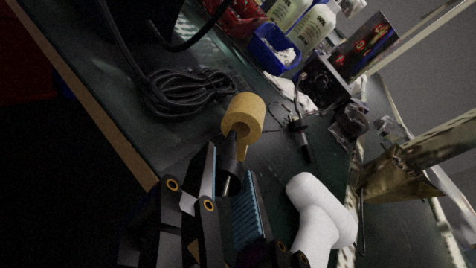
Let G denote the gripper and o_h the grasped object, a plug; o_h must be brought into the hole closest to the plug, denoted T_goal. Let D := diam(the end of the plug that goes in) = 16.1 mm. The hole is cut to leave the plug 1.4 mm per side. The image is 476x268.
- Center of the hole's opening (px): x=240, y=129
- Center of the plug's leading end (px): x=233, y=131
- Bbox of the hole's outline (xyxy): [231, 121, 250, 137]
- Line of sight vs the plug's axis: 38.0°
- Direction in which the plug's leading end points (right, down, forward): [0.13, -0.61, 0.78]
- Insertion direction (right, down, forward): [0.20, -0.60, 0.78]
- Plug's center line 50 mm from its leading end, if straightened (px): x=219, y=168
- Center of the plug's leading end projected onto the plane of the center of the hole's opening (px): x=233, y=130
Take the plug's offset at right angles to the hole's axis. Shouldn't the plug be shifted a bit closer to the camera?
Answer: Yes
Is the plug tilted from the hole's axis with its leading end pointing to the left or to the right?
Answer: Left
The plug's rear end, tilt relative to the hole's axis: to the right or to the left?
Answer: Right
